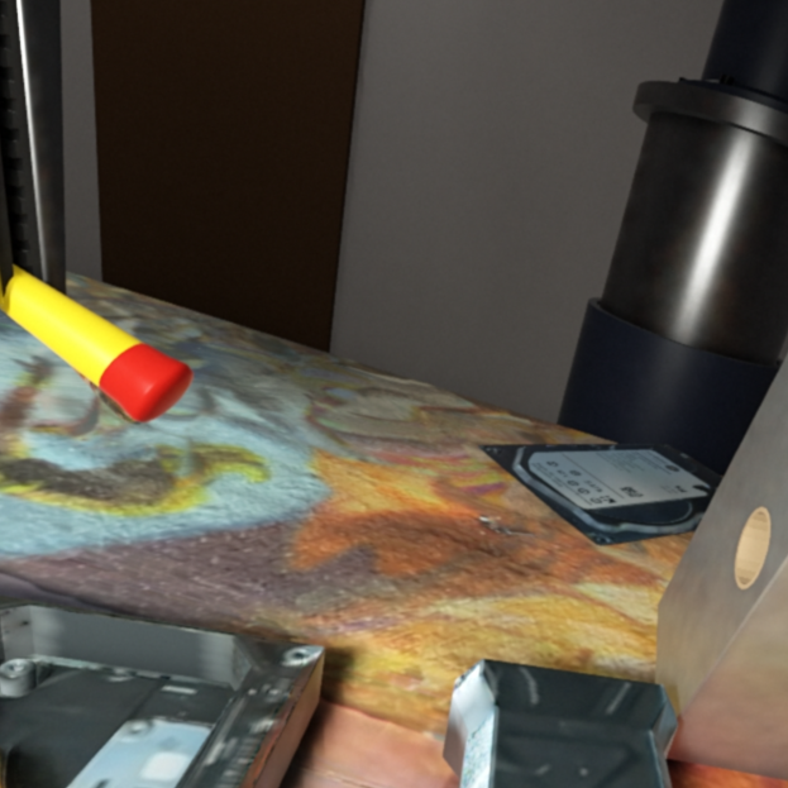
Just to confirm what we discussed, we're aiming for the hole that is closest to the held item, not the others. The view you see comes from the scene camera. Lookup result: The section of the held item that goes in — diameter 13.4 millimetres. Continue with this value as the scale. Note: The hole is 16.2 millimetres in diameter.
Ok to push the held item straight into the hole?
No. Swing the held item's tail end 24 degrees toward the bottom of the picture and 11 degrees away from the viewer, pivoting on its leading end. Then guide it straight in.

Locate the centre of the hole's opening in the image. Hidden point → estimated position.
(751, 547)

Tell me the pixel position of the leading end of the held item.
(171, 399)

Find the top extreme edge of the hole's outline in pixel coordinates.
(761, 511)

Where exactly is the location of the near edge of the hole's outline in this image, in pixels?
(765, 551)

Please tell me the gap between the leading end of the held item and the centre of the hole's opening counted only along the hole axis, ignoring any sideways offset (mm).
116.3 mm

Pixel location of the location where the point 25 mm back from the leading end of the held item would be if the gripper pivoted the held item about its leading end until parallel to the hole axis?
(18, 360)

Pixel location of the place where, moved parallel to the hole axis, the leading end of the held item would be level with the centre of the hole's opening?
(752, 548)
